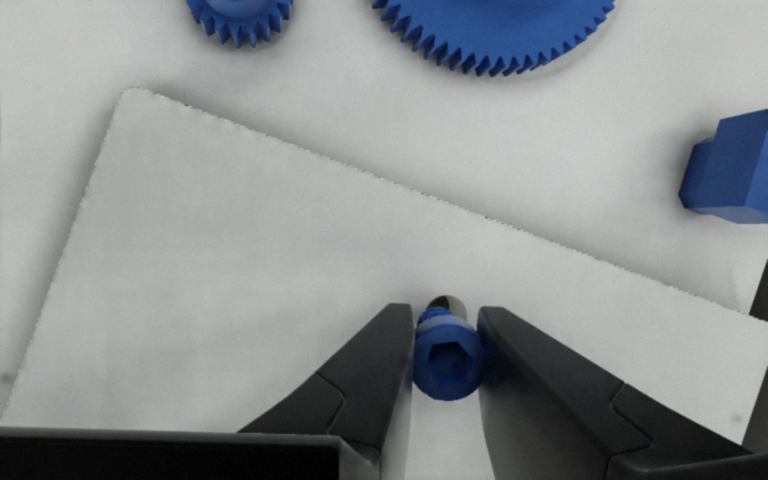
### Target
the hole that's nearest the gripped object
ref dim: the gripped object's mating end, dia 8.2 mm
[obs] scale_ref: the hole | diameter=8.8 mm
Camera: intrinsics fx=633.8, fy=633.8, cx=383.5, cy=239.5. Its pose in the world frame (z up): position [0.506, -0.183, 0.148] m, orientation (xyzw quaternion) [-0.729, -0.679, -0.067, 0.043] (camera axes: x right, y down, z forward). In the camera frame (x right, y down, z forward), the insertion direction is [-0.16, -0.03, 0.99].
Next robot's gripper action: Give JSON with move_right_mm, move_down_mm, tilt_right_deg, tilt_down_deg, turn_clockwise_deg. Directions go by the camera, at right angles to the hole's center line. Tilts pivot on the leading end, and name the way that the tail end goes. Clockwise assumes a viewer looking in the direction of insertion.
{"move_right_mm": 2.5, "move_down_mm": -1.5, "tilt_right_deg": 9, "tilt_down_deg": -3, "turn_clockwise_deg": 0}
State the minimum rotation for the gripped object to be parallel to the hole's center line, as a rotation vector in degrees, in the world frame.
[-10, -2, 0]
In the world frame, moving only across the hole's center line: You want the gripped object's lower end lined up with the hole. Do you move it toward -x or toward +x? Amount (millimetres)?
-x, 1.3 mm
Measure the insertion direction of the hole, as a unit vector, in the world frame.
[0.00, 0.00, -1.00]
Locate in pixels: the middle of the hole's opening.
x=446, y=316
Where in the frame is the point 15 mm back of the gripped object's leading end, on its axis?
x=442, y=343
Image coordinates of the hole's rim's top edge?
x=446, y=295
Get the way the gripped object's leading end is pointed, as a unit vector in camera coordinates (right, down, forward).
[0.01, -0.08, 1.00]
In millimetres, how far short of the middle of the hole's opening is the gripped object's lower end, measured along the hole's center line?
1.9 mm
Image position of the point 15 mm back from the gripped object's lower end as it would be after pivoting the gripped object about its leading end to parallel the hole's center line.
x=456, y=339
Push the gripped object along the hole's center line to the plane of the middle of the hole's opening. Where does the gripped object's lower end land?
x=434, y=324
